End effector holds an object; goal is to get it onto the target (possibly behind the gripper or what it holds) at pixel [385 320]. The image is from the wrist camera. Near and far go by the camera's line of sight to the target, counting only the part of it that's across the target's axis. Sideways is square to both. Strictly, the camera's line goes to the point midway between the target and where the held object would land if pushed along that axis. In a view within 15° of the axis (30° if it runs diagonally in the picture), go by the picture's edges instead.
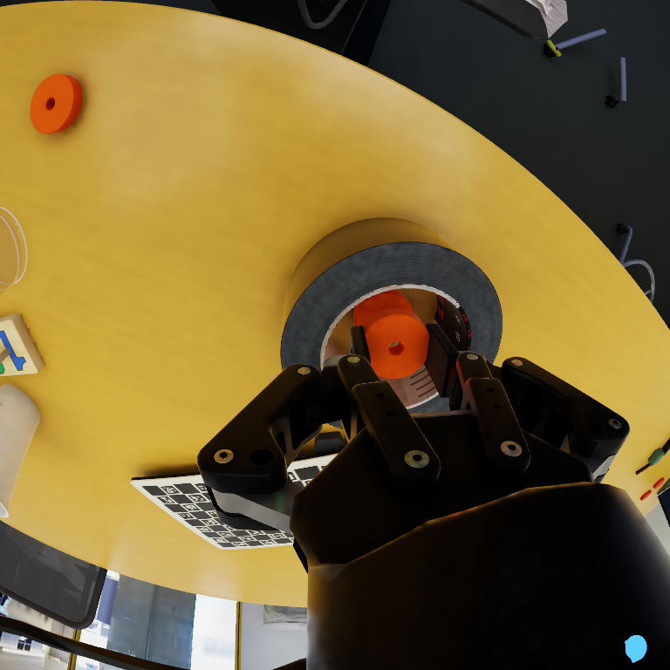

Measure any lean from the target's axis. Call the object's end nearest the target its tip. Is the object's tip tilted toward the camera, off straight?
No.

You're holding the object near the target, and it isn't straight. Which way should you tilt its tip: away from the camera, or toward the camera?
toward

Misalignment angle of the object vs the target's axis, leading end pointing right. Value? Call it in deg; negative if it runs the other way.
+0.3

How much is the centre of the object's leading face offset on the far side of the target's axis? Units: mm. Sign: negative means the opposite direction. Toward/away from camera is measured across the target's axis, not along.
-5.2

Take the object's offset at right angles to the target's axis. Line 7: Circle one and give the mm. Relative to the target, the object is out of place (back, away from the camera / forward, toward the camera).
Forward, toward the camera, 5.2 mm

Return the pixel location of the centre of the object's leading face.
(392, 340)

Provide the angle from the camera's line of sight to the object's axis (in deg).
27.1

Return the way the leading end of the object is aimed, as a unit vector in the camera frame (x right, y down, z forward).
[-0.01, -0.41, 0.91]

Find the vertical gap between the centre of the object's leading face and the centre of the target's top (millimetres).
28.0

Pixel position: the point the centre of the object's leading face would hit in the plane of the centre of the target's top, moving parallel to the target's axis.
(381, 314)
